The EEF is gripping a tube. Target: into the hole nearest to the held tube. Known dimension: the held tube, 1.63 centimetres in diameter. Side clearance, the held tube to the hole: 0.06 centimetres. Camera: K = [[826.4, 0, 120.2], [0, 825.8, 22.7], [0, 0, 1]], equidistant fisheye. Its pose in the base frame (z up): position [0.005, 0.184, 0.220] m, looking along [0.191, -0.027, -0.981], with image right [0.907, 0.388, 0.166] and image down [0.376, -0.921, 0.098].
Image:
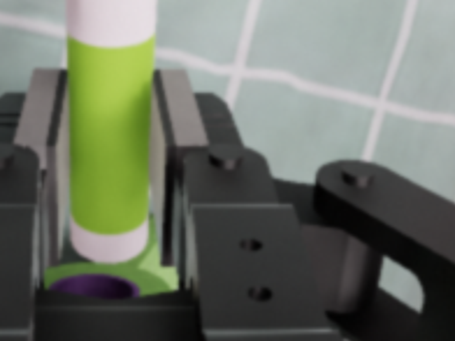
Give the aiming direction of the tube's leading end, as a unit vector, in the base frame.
[0.41, -0.85, -0.34]
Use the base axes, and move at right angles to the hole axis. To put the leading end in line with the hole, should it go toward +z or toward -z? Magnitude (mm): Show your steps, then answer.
Move to the right ≈ -3.4 mm, along [0.91, 0.38, 0.14]
Move further from the camera ≈ -1.7 mm, along [0.13, 0.06, -0.99]
z: -3.4 × 0.14 + -1.7 × -0.99 = 1.2 mm
Final answer: +z, 1.2 mm
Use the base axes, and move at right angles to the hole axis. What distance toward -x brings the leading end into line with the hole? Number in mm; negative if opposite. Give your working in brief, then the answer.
Move to the right ≈ -3.4 mm, along [0.91, 0.38, 0.14]
Move further from the camera ≈ -1.7 mm, along [0.13, 0.06, -0.99]
x: -3.4 × 0.91 + -1.7 × 0.13 = -3.3 mm
Final answer: 3.3
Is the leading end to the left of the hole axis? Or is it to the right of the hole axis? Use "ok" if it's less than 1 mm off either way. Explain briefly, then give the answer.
Leading end at [109, 239], hole at [93, 291]
Gap along the axis ≈ 11.5 mm
Pushed straight in, it lands at [109, 288]
Its miss has a component of 15.4 px to the right
Scale that way ≈ 4.6 px/mm
Offset = 15.4 / 4.6 = 3.3 mm
Final answer: Right
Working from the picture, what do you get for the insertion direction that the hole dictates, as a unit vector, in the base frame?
[0.39, -0.92, 0.00]
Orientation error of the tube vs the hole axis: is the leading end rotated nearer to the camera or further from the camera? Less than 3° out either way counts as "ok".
Further
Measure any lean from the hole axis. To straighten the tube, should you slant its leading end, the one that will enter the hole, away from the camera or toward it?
toward
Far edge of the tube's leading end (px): [108, 215]
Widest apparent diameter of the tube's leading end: 76 px
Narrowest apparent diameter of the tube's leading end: 49 px
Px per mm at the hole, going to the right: 4.6
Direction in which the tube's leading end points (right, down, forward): [-0.01, 0.90, 0.44]
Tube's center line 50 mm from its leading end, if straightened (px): [110, 7]
